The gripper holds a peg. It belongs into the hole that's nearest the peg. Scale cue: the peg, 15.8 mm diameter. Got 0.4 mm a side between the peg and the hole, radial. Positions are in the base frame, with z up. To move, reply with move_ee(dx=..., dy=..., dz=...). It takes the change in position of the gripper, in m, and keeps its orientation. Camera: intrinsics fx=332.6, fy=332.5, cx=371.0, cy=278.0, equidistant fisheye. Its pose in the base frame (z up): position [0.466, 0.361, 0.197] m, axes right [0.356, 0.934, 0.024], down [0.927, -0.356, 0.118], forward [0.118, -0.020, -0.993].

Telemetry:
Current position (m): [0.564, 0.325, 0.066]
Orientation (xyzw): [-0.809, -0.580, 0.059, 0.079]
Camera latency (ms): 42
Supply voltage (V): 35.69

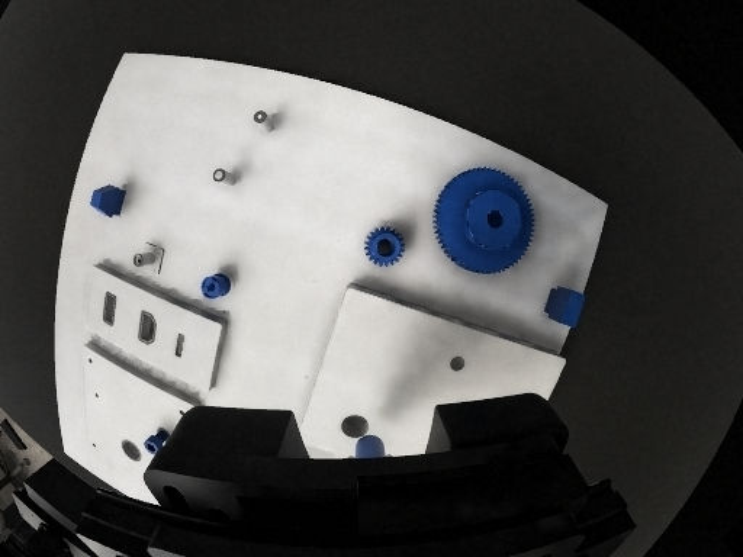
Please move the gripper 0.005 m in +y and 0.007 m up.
move_ee(dx=0.000, dy=0.005, dz=0.007)
